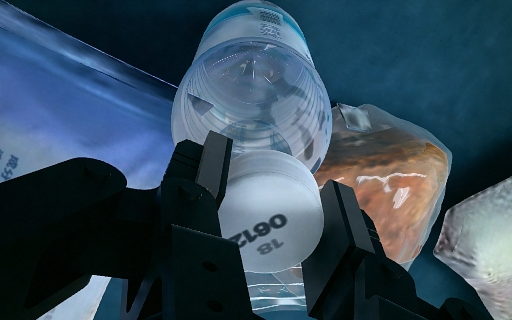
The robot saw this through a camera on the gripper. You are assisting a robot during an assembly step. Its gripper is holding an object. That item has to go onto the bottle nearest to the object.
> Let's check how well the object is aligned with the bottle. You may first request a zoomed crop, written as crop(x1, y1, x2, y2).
crop(150, 70, 350, 270)
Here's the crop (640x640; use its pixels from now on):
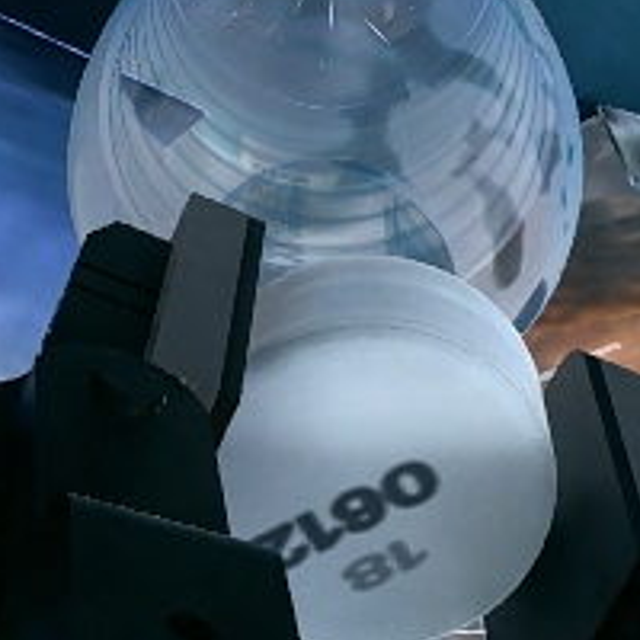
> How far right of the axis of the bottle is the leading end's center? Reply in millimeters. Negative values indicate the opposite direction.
4
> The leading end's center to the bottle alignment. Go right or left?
left
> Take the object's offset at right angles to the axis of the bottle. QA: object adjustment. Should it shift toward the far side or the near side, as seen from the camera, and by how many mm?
Near side, 3 mm
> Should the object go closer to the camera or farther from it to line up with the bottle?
Closer
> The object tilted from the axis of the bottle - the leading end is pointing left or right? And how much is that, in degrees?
0.4 degrees right
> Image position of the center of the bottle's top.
(321, 355)
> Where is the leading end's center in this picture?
(366, 407)
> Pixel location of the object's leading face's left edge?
(194, 408)
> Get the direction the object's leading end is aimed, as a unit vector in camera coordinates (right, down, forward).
[0.01, -0.41, 0.91]
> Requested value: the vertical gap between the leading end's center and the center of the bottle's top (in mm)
5
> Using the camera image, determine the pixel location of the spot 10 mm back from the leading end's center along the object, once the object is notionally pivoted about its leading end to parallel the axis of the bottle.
(368, 464)
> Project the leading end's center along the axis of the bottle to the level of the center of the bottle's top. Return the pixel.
(366, 384)
